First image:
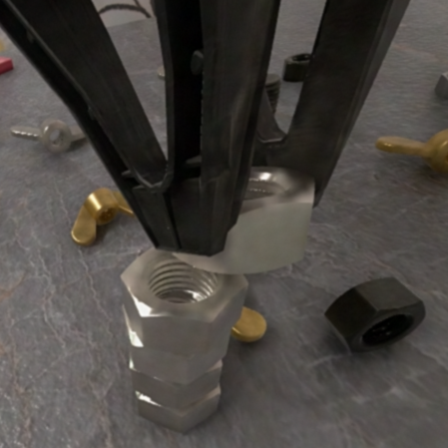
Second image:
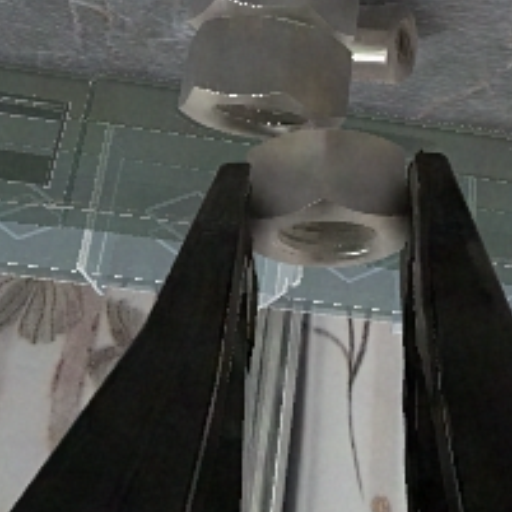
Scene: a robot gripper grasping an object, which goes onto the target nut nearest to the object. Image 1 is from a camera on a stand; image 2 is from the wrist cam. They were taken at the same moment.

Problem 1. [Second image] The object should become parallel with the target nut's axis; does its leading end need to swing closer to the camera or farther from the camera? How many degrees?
closer, 11.9 degrees

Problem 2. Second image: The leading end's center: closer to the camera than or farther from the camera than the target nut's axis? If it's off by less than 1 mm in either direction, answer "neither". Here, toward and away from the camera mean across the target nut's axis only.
farther

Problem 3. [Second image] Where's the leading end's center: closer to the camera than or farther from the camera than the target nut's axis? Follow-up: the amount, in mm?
farther, 4 mm

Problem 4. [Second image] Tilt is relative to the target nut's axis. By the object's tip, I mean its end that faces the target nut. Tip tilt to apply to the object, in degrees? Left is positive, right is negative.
-5.7°
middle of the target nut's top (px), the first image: [181, 274]
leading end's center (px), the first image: [237, 247]
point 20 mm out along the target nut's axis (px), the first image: [185, 189]
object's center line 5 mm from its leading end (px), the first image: [238, 224]
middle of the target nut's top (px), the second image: [260, 122]
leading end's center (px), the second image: [327, 160]
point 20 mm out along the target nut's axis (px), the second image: [239, 258]
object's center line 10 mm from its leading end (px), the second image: [327, 223]
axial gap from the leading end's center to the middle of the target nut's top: 4 mm
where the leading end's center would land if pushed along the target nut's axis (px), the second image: [329, 136]
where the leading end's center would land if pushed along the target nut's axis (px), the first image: [234, 261]
